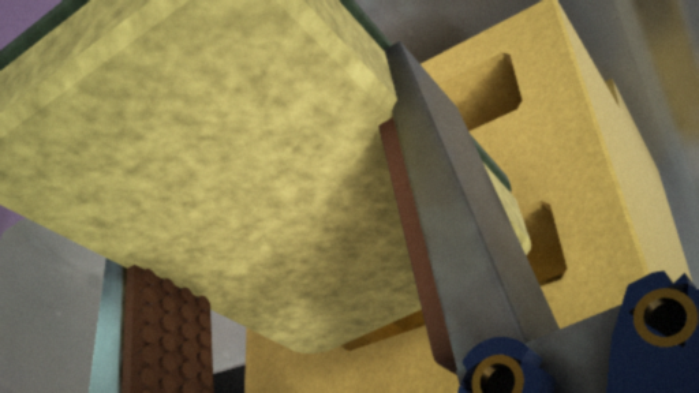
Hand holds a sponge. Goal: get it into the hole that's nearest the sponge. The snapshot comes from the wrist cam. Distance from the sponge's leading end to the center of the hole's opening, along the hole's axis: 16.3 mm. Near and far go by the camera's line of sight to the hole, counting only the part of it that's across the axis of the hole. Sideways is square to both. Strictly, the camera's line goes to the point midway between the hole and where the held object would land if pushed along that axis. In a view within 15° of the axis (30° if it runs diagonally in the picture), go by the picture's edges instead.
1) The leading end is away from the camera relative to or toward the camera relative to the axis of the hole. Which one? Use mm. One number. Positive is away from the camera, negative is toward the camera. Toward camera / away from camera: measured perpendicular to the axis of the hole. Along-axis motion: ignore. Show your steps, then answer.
Leading end at x=409, y=276, hole at x=440, y=278
Gap along the axis ≈ 16.3 mm
Pushed straight in, it lands at x=442, y=301
Its miss has a component of 15.4 px toward the camera
Scale that way ≈ 3.24 px/mm
Offset = 15.4 / 3.24 = 4.8 mm
So: -4.8

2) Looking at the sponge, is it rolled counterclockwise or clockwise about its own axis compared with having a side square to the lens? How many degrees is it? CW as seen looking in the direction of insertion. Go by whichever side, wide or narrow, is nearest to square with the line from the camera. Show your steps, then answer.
Across its leading end, its midline runs from x=312, y=322 to x=518, y=225
Square to the camera, that would run from x=336, y=374 to x=481, y=179
So it's rolled about 34° clockwise
So: Clockwise, 34°

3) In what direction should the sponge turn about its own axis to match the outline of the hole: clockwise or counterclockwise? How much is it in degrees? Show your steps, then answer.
Across its leading end, its midline runs from x=312, y=322 to x=518, y=225
Matched to the hole, that would run from x=311, y=312 to x=521, y=234
So it's rolled about 5° counterclockwise
So: Clockwise, 5°

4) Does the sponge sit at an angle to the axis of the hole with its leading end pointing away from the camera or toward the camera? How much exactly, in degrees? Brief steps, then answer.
Leading end at x=409, y=276
50 mm back along its center line: x=274, y=175
If it were straight, that would be at x=273, y=174
The difference has a component of 2.0 px toward the camera
At about 3.29 px/mm, that's 2.0 / 3.29 = 0.6 mm
Its back end leans asin(0.6 / 50) = 1° that way, so its leading end points away from the camera
So: Away, 1°

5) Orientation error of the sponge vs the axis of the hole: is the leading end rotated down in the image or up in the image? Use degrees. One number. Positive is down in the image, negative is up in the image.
0

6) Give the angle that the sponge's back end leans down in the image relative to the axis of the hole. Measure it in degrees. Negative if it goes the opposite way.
0

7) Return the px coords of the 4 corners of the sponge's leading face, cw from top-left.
x=308, y=287, x=506, y=189, x=532, y=263, x=317, y=358

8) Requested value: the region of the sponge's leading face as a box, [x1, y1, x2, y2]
[308, 189, 532, 358]

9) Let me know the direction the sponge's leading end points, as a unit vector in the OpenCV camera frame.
[0.56, 0.45, 0.70]

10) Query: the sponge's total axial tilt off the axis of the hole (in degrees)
1°
